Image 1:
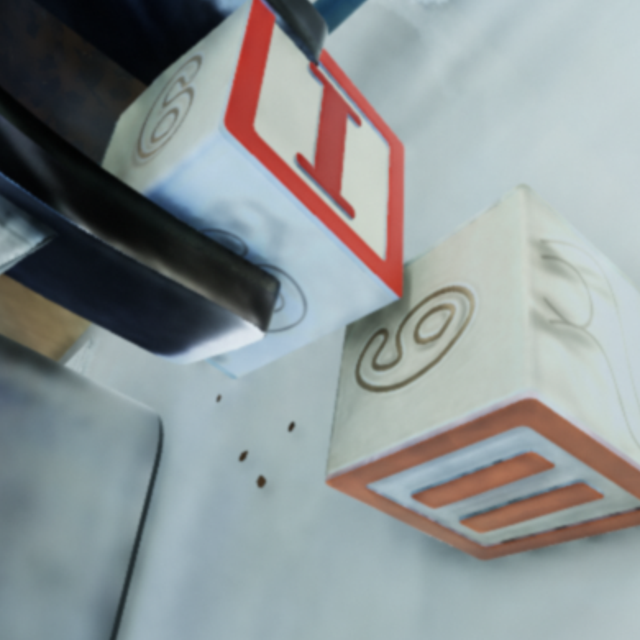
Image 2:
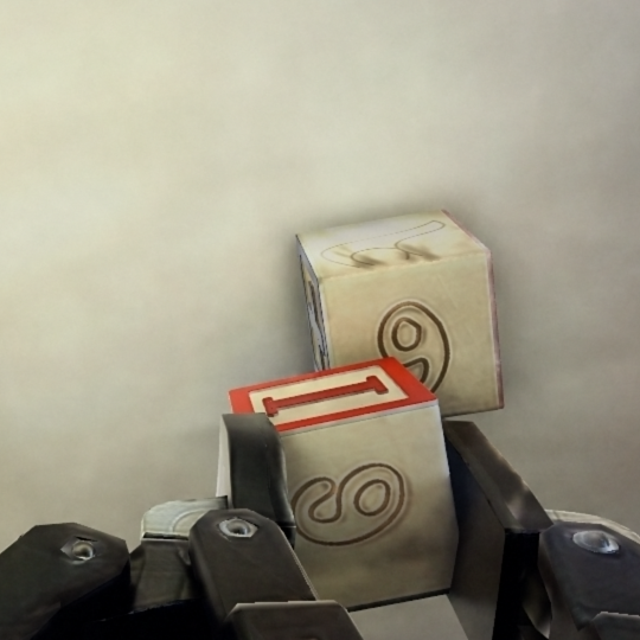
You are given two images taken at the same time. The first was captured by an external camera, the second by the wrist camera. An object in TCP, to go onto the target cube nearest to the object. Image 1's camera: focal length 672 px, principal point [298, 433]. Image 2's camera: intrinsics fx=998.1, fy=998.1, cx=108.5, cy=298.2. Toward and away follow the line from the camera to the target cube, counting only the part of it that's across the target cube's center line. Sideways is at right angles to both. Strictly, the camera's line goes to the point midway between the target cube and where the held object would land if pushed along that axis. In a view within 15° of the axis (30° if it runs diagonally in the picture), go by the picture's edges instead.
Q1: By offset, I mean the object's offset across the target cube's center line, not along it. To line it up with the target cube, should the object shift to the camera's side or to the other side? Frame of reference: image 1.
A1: the camera's side
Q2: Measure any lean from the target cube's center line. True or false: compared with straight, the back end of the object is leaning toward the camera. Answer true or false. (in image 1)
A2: true
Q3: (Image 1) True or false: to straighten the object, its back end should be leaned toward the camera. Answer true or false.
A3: false
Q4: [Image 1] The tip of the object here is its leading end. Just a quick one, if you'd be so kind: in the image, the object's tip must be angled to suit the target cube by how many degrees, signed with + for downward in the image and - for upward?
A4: -5°
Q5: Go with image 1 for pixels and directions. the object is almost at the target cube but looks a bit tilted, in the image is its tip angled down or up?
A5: its tip is angled down.
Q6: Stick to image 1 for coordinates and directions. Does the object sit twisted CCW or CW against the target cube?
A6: It sits twisted 2° CCW.
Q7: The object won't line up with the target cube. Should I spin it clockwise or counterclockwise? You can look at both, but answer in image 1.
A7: Spin it 2° clockwise.
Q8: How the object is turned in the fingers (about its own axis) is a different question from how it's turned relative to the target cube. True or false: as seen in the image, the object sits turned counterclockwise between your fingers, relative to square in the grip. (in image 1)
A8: True
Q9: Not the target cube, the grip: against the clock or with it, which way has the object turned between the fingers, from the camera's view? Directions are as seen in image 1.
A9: against
